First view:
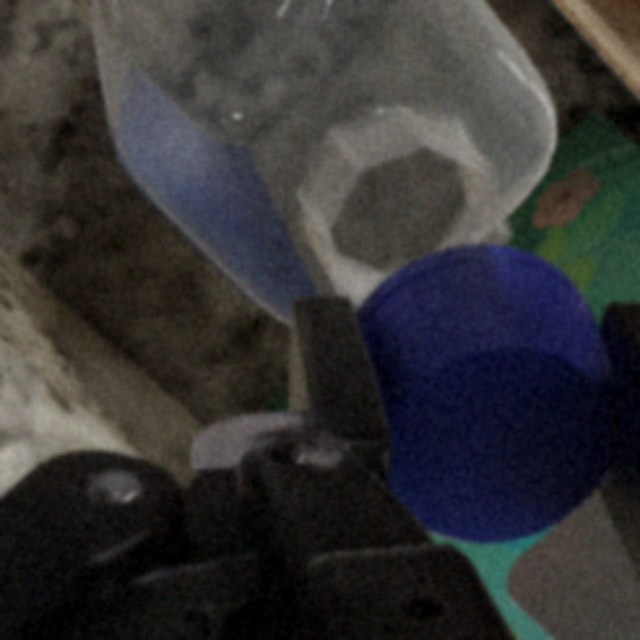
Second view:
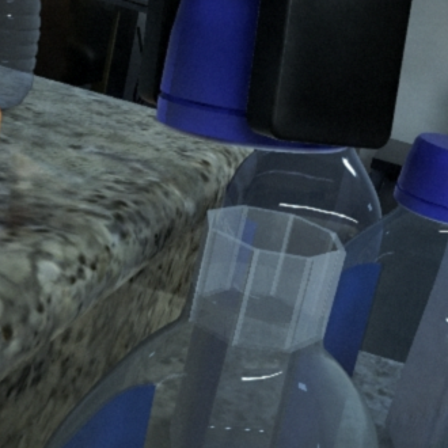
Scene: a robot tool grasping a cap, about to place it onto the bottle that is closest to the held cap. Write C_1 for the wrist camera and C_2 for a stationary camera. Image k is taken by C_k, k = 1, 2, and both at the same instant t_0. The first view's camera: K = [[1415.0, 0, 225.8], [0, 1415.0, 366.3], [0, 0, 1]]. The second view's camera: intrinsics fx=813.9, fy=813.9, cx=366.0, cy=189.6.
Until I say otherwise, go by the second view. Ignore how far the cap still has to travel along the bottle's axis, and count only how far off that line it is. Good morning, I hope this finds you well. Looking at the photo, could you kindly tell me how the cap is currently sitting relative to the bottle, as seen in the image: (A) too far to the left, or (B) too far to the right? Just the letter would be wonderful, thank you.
A
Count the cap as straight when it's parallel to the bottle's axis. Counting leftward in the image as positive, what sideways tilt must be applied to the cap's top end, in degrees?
-6°
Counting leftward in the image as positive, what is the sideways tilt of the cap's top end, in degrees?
6°
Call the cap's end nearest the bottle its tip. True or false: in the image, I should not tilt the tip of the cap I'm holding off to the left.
False
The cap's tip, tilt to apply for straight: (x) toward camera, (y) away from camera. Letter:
y
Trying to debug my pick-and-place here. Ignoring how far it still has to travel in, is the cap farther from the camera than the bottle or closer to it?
Closer
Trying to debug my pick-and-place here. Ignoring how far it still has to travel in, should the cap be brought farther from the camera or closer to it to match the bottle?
Farther
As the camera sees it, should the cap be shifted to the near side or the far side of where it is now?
the far side
